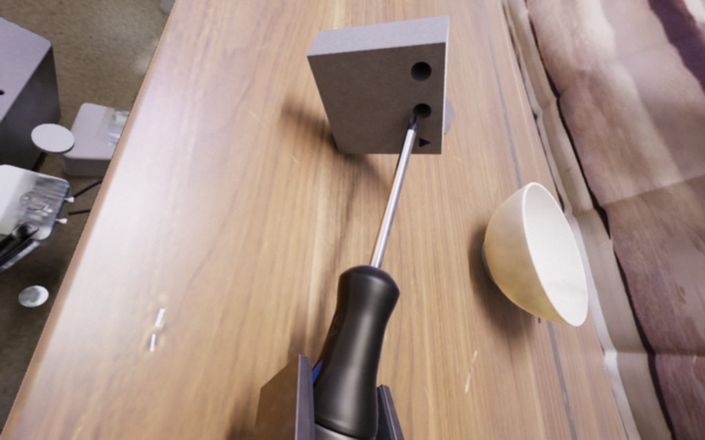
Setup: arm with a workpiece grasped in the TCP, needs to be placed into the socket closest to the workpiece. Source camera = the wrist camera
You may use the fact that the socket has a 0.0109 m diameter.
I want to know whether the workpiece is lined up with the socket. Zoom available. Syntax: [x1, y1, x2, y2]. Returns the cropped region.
[370, 70, 470, 170]
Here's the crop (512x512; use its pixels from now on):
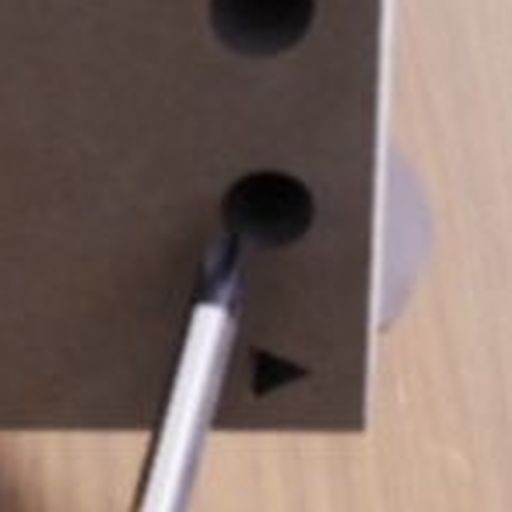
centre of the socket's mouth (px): [266, 210]
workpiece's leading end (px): [232, 237]
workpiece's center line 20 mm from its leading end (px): [197, 363]
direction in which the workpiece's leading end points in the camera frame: [0.28, -0.86, 0.43]
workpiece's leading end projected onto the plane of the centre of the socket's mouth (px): [234, 222]
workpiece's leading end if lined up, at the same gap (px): [264, 225]
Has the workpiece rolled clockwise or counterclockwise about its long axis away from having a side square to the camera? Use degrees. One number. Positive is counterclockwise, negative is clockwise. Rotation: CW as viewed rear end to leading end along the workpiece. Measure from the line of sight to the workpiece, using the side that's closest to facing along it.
15
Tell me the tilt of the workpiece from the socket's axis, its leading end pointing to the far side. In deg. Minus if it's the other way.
-5
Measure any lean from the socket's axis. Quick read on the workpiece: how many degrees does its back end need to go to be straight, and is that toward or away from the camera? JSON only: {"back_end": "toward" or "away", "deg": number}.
{"back_end": "toward", "deg": 5}
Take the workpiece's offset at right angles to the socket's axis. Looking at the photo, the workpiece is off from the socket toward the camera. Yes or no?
No
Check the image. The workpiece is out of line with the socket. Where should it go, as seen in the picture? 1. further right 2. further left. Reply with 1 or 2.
1
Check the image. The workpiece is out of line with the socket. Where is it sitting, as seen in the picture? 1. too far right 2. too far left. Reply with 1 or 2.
2
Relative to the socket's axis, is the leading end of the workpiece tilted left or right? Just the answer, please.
right
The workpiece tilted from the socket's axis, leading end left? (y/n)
no
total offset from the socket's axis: 4.1 mm
